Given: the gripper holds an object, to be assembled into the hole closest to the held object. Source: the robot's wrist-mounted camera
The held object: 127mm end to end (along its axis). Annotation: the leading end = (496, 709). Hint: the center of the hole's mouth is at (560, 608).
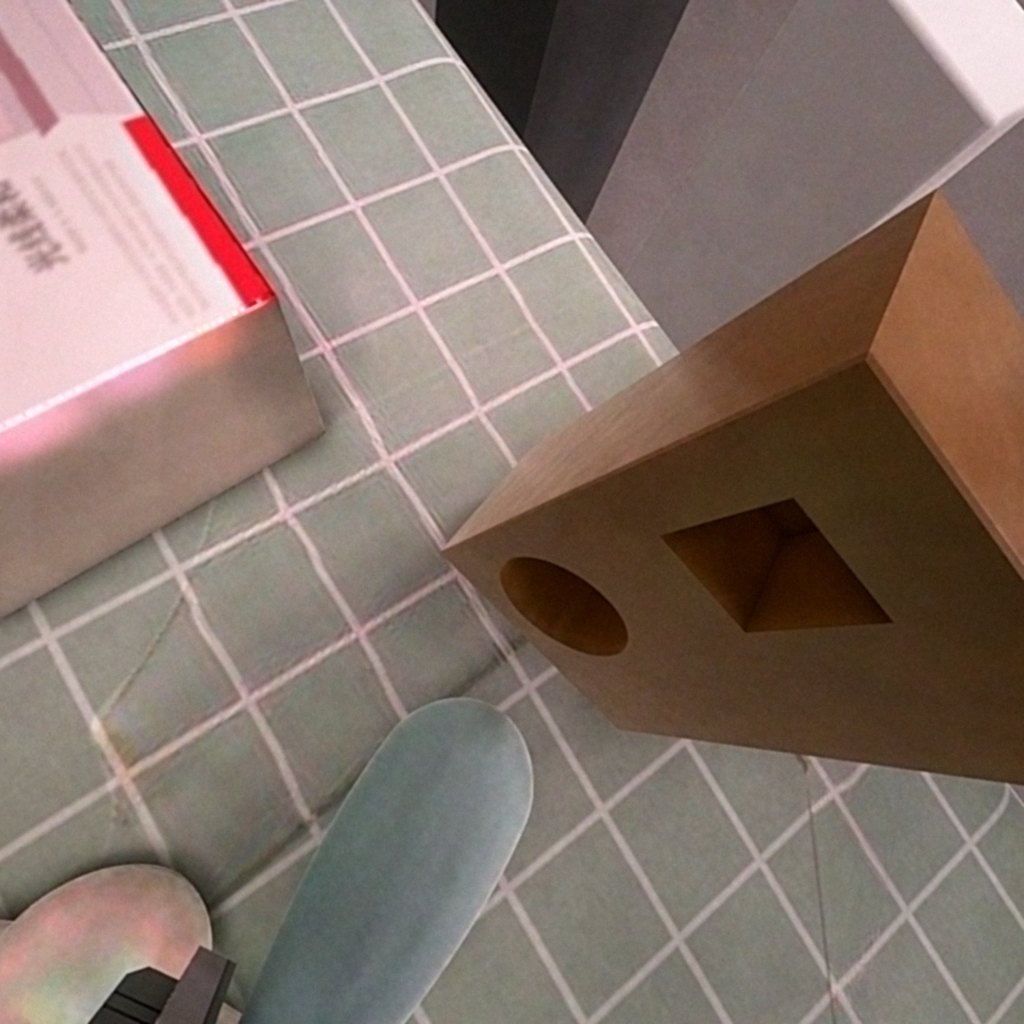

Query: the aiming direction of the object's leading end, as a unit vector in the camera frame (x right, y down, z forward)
[0.50, -0.70, 0.51]
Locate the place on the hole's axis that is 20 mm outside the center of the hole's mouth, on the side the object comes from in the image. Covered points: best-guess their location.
(509, 685)
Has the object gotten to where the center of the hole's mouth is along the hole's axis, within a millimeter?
no
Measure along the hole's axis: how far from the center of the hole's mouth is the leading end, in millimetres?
23.7 mm
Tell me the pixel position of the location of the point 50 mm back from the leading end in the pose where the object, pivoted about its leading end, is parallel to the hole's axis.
(318, 978)
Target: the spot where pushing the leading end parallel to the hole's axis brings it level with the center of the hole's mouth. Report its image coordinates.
(554, 621)
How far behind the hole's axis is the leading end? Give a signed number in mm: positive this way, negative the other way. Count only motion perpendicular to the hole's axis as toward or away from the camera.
6.9
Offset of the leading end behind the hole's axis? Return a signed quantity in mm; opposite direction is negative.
6.9
